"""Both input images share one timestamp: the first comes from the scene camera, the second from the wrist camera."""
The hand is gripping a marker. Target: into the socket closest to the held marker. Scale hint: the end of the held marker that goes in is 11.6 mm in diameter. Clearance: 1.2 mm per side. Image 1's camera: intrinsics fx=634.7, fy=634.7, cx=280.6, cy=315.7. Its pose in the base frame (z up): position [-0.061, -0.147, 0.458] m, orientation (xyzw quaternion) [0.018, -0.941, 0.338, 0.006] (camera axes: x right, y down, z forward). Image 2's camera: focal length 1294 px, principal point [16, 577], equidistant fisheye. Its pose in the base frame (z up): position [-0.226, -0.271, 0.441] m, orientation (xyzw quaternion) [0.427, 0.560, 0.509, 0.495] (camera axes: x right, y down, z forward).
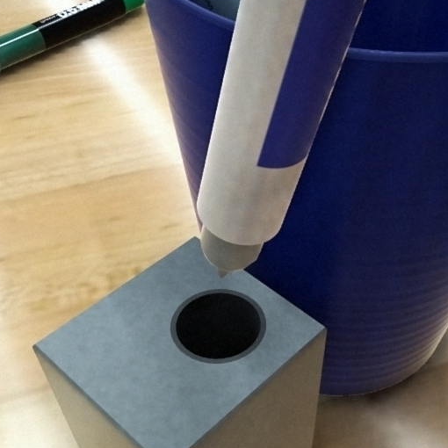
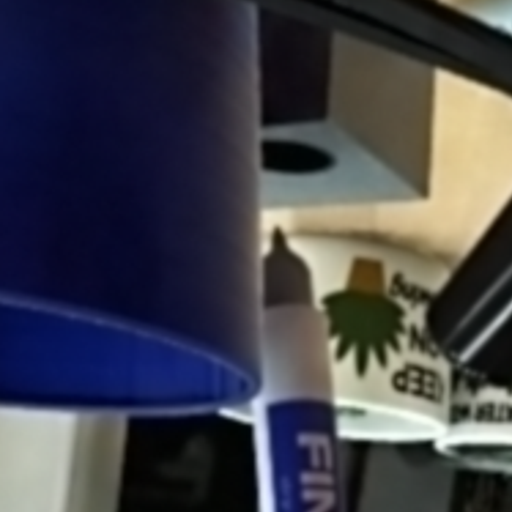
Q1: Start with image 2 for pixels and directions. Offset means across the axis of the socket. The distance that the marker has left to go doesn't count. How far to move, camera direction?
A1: 1.1 mm away from the camera.

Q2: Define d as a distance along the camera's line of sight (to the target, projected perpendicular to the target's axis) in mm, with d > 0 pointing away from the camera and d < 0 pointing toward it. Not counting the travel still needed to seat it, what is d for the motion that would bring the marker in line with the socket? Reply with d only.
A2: 1.1

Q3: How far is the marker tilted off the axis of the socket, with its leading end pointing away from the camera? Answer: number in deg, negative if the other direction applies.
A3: 11

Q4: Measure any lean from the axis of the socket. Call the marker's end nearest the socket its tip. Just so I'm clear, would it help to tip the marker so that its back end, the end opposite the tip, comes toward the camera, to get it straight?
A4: No

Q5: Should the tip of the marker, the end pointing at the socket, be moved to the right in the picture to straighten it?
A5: Yes

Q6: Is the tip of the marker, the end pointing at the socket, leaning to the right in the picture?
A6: No

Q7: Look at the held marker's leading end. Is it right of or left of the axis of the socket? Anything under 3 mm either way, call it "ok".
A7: ok
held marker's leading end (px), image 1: [221, 275]
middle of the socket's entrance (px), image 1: [218, 324]
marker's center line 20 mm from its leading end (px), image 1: [248, 184]
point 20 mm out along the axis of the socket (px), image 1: [211, 235]
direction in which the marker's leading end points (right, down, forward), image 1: [-0.25, 0.53, 0.81]
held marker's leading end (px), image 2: [277, 226]
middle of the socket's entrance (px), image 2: [284, 157]
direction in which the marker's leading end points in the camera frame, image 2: [-0.02, -0.98, 0.20]
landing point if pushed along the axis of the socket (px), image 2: [283, 154]
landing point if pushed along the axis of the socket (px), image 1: [224, 322]

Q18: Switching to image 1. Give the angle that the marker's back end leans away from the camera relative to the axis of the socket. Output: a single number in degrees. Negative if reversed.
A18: -8

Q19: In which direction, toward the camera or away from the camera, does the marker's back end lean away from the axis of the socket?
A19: toward
